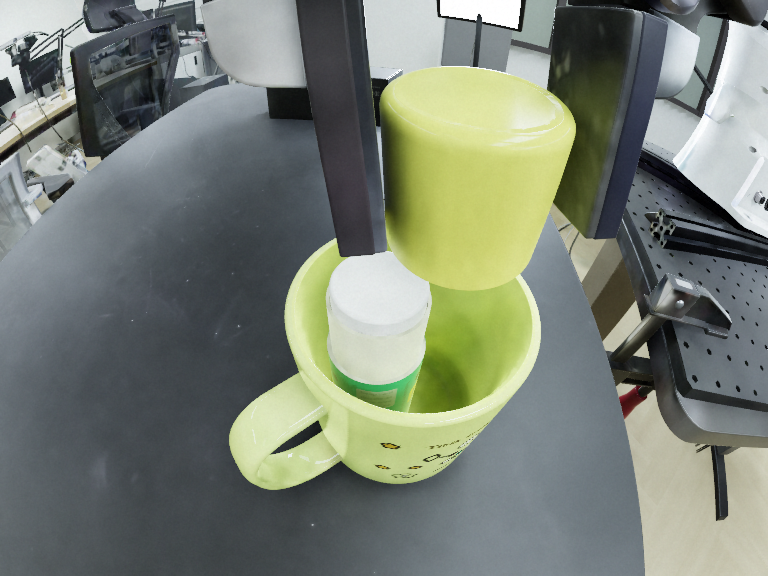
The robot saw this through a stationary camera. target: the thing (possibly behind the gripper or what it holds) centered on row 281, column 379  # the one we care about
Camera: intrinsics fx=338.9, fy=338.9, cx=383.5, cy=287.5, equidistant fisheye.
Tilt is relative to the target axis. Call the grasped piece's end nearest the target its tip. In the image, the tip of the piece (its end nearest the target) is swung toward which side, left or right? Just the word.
right
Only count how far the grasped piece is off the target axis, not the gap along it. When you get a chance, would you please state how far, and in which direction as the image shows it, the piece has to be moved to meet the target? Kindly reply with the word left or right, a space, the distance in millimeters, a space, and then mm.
left 16.2 mm
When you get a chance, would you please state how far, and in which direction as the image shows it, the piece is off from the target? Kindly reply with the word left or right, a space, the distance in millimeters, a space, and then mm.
right 16.2 mm
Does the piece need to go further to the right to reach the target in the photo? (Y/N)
N
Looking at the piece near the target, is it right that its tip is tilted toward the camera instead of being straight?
No
